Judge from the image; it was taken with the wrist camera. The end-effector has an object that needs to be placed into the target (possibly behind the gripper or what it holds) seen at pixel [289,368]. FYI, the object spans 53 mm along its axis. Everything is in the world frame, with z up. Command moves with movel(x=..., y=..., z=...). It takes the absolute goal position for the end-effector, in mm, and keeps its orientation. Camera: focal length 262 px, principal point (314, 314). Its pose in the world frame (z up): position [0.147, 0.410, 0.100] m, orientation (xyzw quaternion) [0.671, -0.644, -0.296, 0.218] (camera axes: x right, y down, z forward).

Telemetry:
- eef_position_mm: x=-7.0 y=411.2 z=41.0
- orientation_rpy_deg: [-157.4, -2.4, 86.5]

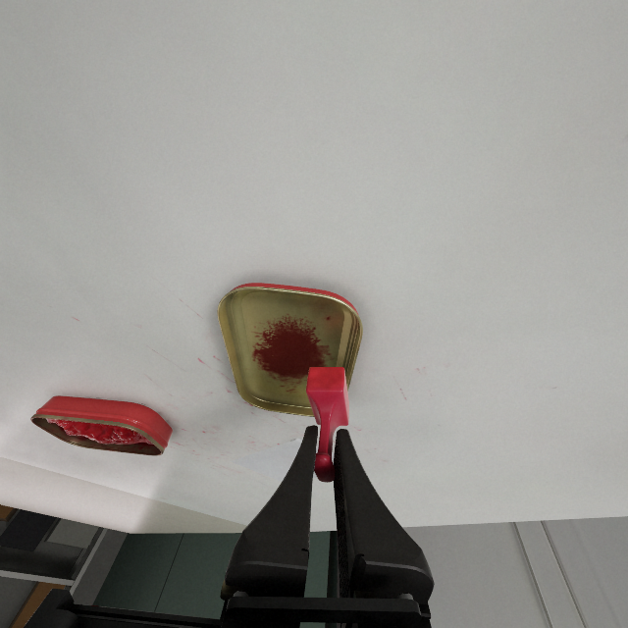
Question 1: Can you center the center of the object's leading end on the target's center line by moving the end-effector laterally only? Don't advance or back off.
movel(x=-7.9, y=440.0, z=41.0)
